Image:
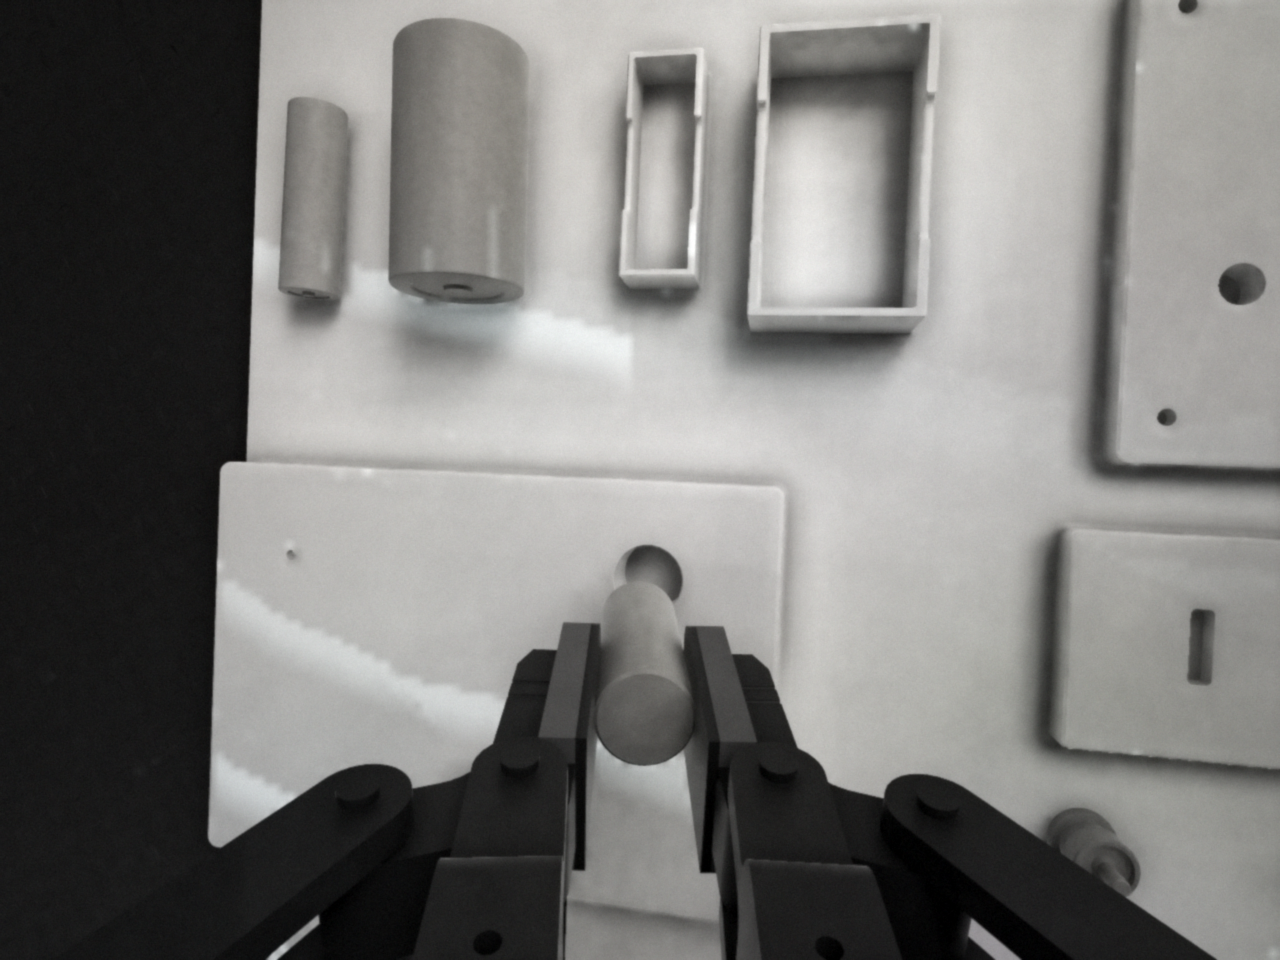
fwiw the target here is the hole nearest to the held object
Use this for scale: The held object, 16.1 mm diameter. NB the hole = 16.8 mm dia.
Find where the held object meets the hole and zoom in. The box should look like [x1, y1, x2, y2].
[480, 500, 750, 770]
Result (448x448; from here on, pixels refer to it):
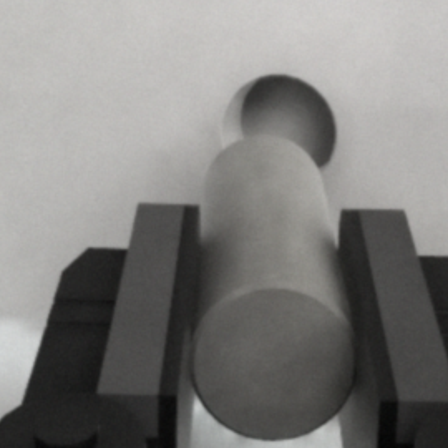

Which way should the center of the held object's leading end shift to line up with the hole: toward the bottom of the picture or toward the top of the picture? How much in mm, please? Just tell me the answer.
Up, 5.8 mm

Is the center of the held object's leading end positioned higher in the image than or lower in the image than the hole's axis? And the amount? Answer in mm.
Lower, 5.8 mm

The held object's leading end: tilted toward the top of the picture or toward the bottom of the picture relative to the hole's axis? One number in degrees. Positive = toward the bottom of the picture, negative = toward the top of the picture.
-8

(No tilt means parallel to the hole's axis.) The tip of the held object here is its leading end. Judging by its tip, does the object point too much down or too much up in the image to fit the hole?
up

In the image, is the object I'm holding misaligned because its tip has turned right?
No

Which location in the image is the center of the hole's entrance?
[277, 132]

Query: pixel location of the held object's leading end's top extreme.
[262, 133]

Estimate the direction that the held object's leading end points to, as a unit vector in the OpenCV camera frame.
[-0.02, -0.15, 0.99]

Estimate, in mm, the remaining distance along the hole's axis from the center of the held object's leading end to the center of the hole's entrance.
Can't tell exactly from nearly end-on: about 8 to 27 mm. A look from the side would help.

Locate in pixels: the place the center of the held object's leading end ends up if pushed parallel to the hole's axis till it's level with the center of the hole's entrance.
[282, 172]

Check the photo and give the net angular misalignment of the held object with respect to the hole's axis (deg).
14°
